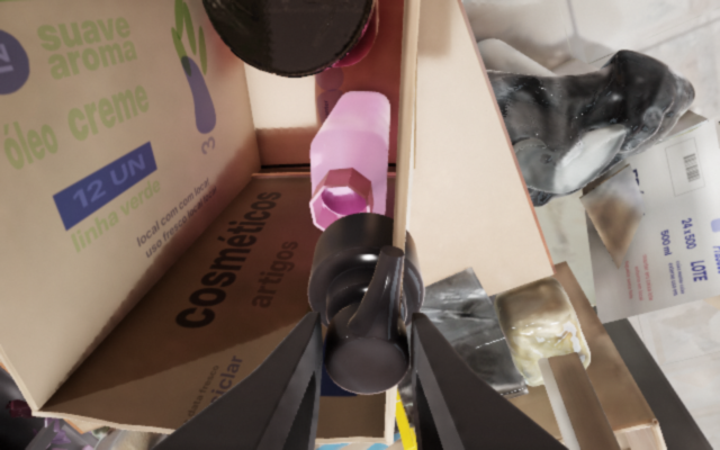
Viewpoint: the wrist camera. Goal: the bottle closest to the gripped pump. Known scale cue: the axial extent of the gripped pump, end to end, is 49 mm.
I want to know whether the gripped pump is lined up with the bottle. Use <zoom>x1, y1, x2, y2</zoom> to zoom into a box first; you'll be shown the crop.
<zoom>240, 70, 620, 450</zoom>
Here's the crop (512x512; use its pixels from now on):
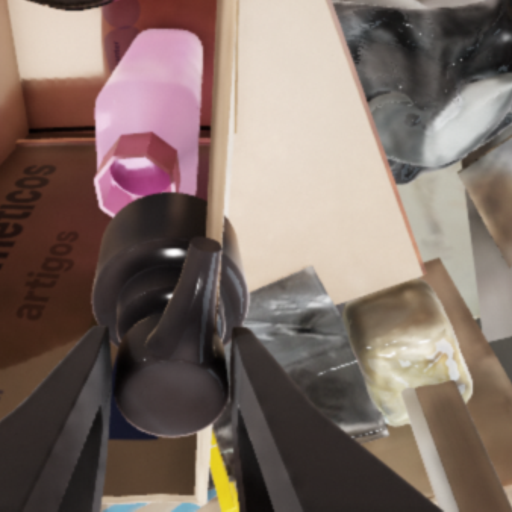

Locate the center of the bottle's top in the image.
[135, 191]

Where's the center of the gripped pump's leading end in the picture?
[169, 254]

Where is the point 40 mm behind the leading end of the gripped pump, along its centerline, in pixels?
[171, 364]

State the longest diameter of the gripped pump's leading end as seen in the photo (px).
138 px

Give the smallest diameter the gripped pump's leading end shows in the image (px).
117 px

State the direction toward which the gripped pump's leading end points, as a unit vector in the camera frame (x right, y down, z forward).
[0.00, -0.47, 0.88]

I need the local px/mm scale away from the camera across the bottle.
2.5

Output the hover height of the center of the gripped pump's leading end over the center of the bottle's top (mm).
54.1 mm

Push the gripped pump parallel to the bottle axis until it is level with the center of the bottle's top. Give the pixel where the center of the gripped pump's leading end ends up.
[182, 164]

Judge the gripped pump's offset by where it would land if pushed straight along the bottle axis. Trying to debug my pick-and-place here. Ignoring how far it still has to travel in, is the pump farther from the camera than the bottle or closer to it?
Closer

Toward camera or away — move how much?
13.8 mm away from the camera.

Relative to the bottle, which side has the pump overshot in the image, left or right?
Right

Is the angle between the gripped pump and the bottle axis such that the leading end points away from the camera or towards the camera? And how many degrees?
Away, 2 degrees

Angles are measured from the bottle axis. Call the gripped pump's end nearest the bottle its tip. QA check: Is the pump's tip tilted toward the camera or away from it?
The tip is tilted 2° away from the camera.

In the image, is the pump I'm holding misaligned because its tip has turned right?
No
